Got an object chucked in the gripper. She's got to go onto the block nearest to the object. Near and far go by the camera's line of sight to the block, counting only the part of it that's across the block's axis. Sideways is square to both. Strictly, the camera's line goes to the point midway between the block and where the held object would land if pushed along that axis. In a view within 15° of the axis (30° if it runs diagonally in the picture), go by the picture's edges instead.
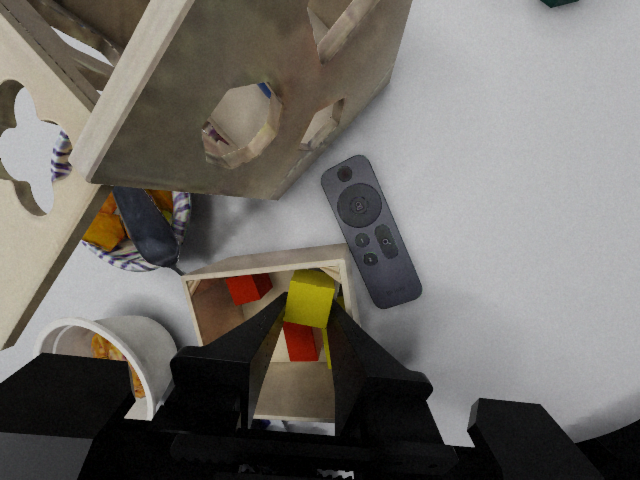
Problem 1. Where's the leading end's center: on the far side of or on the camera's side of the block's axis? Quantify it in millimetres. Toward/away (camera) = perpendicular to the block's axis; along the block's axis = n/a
Camera's side, 0.3 mm

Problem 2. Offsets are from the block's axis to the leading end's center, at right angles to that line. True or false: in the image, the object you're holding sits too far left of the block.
True

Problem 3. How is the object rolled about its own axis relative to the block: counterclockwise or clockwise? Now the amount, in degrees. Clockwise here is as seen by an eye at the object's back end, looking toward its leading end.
Clockwise, 2°

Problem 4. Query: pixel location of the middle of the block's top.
[321, 285]

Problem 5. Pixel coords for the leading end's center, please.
[311, 287]

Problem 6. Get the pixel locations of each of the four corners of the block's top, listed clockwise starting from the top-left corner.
[307, 265], [342, 273], [335, 305], [302, 296]

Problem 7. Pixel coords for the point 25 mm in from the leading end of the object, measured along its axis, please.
[308, 304]

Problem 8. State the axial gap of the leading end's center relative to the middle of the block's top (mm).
13.0 mm

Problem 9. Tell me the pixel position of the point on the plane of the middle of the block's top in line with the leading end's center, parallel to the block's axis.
[314, 281]
